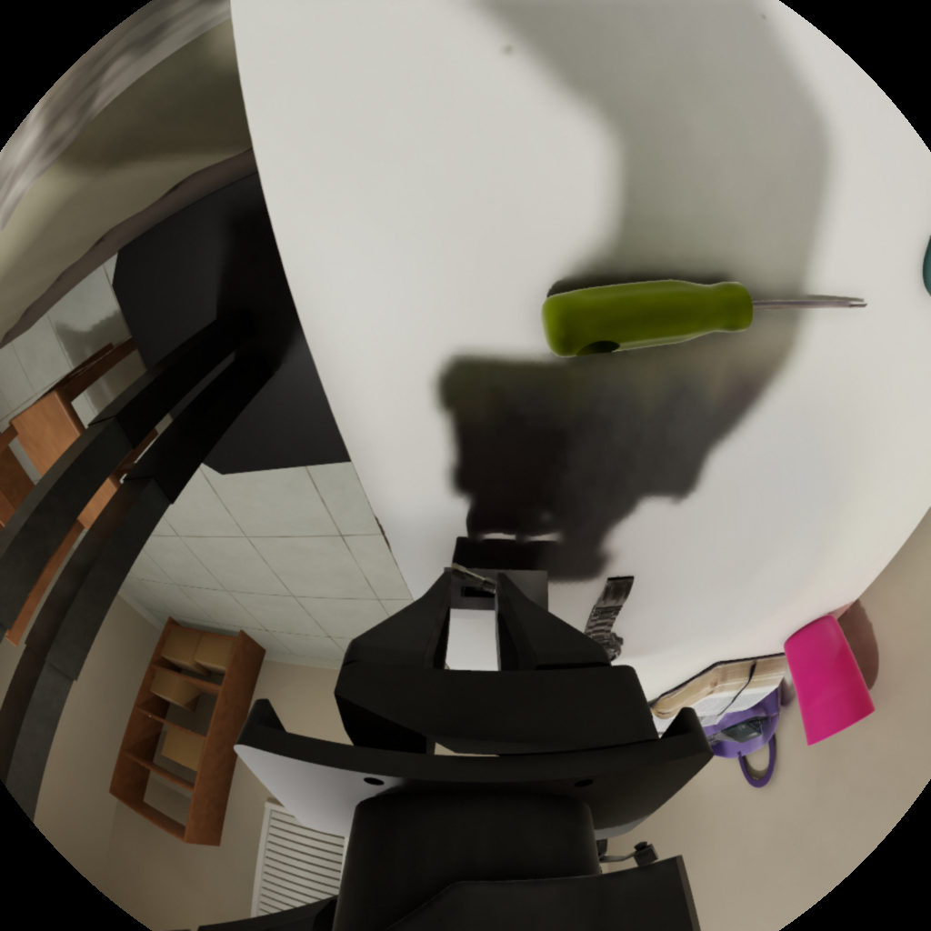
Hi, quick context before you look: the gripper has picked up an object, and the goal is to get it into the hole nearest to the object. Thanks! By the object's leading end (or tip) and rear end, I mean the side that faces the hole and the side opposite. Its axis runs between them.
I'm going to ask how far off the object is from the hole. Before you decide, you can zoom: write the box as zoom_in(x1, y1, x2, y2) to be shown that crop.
zoom_in(390, 510, 530, 650)
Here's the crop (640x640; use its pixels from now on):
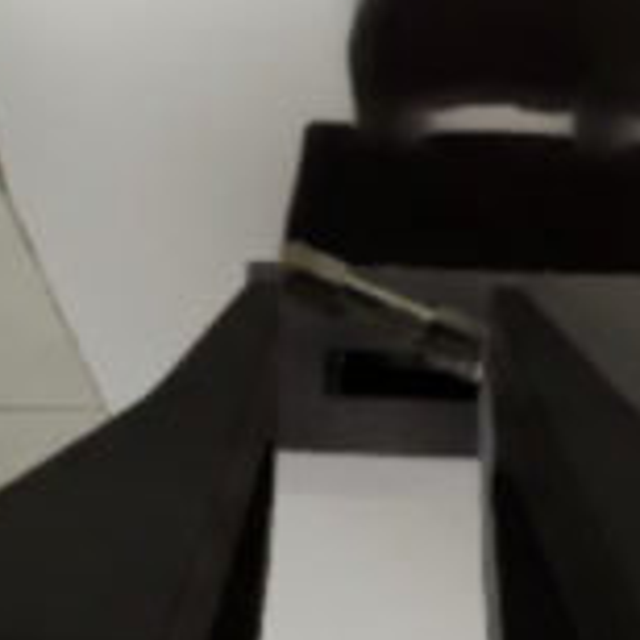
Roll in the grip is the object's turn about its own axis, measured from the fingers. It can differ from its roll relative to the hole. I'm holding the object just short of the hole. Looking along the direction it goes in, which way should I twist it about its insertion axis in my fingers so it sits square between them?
Counterclockwise
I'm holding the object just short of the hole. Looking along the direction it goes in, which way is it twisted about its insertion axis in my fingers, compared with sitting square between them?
Clockwise
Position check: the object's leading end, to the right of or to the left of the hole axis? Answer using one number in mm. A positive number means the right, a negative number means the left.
-6.8
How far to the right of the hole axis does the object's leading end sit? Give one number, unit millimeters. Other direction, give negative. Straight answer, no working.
-6.8
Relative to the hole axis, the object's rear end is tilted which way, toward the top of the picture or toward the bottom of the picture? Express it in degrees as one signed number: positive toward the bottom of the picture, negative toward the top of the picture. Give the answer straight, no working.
-6
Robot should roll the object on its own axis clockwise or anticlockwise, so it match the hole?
anticlockwise
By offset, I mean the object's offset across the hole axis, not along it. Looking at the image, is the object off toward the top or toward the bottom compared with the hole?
It's off toward the top of the image.
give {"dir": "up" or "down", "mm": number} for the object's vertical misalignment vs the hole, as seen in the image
{"dir": "up", "mm": 3.5}
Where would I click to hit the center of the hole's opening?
x=452, y=377
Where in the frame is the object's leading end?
x=383, y=333
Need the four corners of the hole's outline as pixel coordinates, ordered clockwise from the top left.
x=342, y=352, x=563, y=360, x=562, y=401, x=340, y=393
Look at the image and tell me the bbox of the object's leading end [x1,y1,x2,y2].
[280, 279, 488, 388]
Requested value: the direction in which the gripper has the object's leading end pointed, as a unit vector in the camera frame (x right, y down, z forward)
[-0.03, 0.61, 0.79]
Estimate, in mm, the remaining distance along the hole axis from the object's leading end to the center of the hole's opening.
Hard to tell from nearly end-on: probably 0 to 10 mm. A look from the side would settle it.
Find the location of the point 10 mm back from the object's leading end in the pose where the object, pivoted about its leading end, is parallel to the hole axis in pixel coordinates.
x=389, y=307
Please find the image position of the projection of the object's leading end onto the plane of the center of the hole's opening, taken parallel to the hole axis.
x=382, y=342
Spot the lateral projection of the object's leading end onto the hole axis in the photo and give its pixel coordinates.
x=455, y=369
